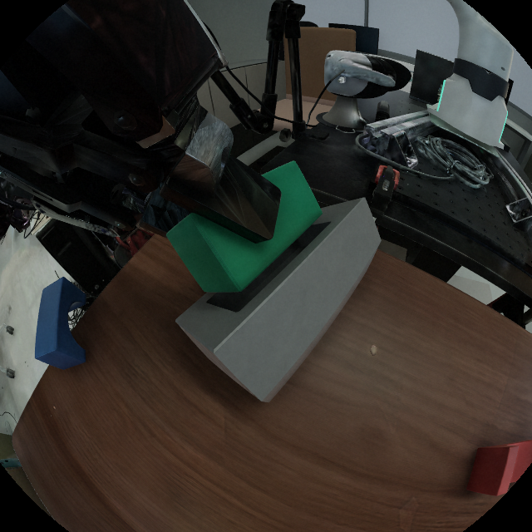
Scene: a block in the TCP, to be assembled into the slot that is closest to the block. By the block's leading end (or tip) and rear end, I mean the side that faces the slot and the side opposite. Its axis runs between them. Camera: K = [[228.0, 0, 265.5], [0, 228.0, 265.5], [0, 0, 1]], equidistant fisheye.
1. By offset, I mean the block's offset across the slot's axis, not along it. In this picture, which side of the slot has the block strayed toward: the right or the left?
It has strayed toward the right.
